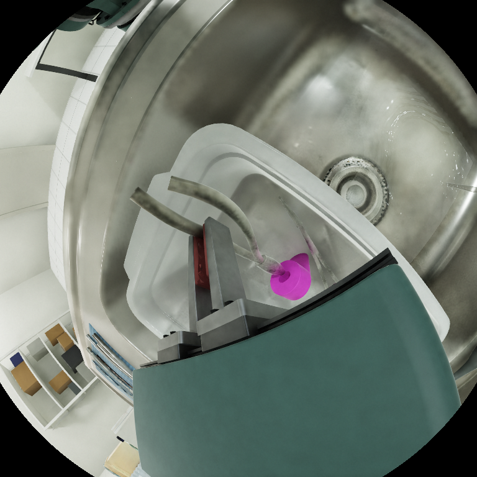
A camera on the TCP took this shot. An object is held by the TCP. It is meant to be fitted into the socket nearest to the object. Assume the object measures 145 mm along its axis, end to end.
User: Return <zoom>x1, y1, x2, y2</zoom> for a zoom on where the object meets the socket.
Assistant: <zoom>230, 210, 330, 310</zoom>
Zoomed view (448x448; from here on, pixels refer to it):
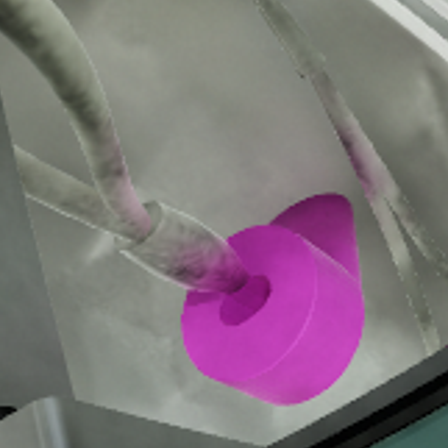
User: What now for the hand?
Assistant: Swing the object's tail end 6 deg away from the camera, pivoting on its leading end. Shift the object 3 mm down in the image and 4 mm towards the camera. Then guide it straight in.
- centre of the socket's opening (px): (244,300)
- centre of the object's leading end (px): (236,281)
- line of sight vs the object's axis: 38 deg
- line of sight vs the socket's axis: 43 deg
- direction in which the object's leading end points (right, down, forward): [0.69, 0.42, 0.58]
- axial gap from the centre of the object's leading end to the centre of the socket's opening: 1 mm
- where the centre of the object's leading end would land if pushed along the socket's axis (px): (239,283)
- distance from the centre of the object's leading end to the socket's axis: 5 mm
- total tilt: 6 deg
